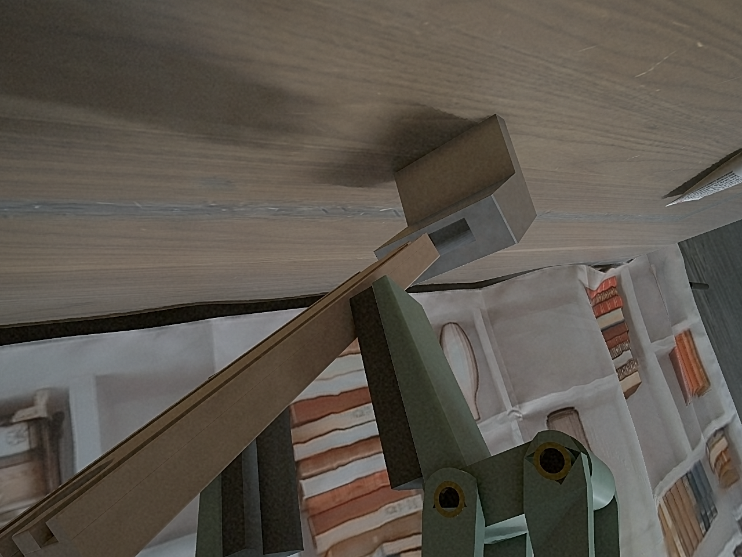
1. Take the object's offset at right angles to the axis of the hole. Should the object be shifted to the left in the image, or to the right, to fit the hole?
It should be shifted to the right.
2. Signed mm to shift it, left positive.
-4 mm
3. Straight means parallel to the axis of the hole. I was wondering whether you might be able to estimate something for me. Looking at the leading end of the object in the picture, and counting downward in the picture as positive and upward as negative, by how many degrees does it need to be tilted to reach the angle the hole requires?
-5°
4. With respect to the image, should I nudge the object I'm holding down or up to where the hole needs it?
down
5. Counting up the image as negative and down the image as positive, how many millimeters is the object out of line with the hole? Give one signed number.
-2 mm
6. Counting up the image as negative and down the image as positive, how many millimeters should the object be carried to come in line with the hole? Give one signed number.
+2 mm
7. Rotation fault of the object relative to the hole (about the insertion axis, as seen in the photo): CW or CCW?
CCW
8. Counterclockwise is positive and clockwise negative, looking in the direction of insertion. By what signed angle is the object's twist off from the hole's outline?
+4°
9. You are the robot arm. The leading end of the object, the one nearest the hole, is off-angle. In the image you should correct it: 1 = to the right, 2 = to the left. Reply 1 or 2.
1
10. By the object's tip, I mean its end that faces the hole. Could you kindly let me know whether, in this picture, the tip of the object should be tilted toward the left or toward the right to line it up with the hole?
The tip should be tilted toward the right.
